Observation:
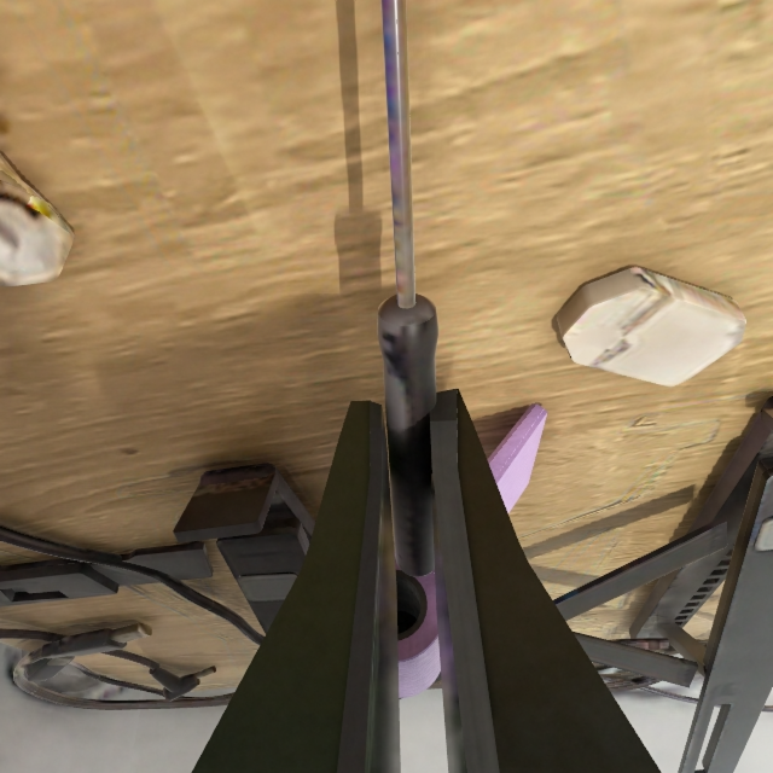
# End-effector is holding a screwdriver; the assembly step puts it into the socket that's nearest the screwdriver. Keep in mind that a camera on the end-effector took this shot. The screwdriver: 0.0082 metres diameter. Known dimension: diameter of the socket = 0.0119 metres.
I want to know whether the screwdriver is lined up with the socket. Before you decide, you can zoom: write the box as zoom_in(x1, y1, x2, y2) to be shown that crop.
zoom_in(300, 460, 520, 680)
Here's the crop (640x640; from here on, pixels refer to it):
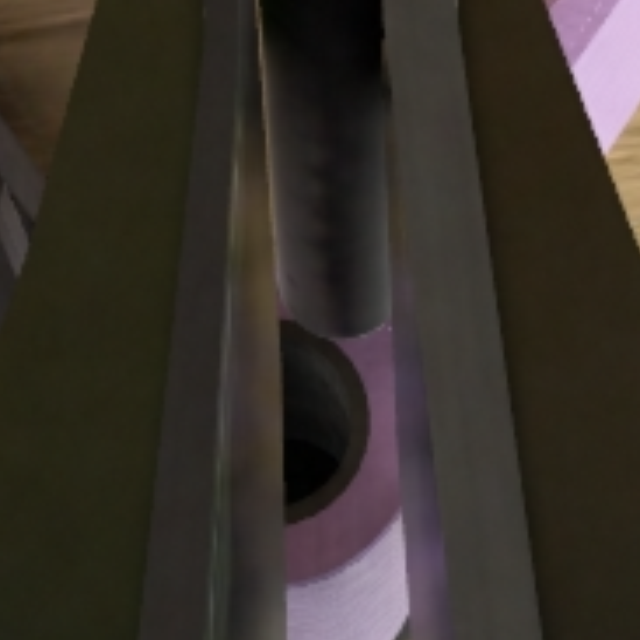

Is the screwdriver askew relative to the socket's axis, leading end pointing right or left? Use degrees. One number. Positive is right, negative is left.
-2

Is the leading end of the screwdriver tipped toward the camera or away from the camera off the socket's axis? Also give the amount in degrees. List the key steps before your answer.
If it were straight, the screwdriver would be seen about 20° from end-on
It's seen about 33° from end-on
Its back end leans 33 - 20 = 13° away from the camera, so its leading end points toward the camera
Final answer: 13 degrees toward

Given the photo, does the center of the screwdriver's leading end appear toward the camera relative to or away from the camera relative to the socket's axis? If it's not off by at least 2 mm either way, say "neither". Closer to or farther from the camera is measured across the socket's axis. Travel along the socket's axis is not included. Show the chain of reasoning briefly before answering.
Leading end at (341, 290), socket at (267, 419)
Gap along the axis ≈ 14.6 mm
Pushed straight in, it lands at (346, 363)
Its miss has a component of 44.7 px away from the camera
Scale that way ≈ 14.15 px/mm
Offset = 44.7 / 14.15 = 3.2 mm
Final answer: Away

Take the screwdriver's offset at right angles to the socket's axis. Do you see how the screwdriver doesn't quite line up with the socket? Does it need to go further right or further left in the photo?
It needs to go further left.

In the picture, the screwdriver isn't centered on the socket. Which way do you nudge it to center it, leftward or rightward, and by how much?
Leftward, 6.1 mm

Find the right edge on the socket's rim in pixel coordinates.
(351, 407)

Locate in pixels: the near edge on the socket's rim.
(277, 507)

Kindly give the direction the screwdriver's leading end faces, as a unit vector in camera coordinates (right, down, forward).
[0.06, 0.75, 0.66]

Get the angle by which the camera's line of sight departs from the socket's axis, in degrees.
17

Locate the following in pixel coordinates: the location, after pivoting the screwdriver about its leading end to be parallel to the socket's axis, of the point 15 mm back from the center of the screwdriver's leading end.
(335, 197)
